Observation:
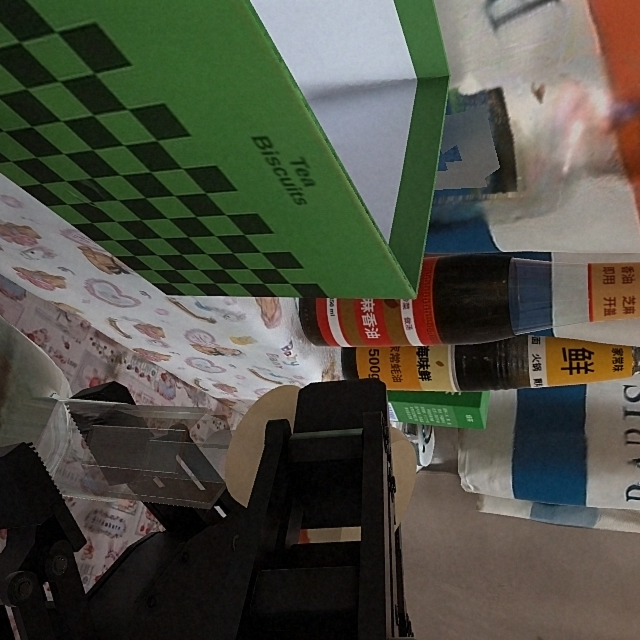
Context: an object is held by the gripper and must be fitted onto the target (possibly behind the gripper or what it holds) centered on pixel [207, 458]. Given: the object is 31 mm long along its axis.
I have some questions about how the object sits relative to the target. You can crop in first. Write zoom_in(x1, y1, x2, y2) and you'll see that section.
zoom_in(150, 340, 350, 540)
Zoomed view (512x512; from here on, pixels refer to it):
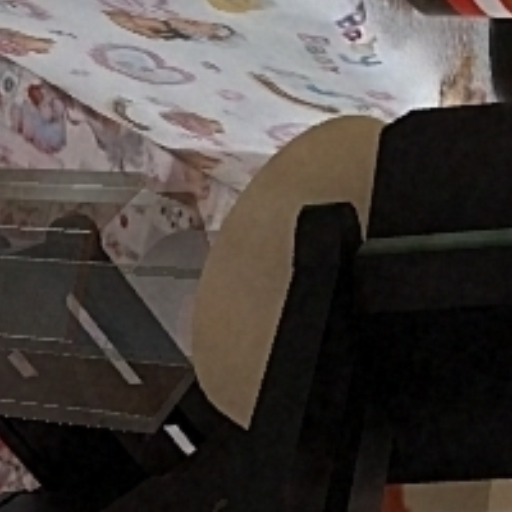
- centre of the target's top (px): x=148, y=302
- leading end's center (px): x=312, y=267
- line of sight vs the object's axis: 55°
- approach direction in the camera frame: [-0.91, 0.03, 0.40]
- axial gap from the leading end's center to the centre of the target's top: 15.3 mm
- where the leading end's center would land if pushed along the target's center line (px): x=174, y=259

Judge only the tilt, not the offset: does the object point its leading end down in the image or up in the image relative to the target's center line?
up

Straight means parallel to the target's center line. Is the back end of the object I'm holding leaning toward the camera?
Yes.

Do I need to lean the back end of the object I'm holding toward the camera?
No.

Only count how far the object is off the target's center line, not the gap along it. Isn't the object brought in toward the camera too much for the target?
No
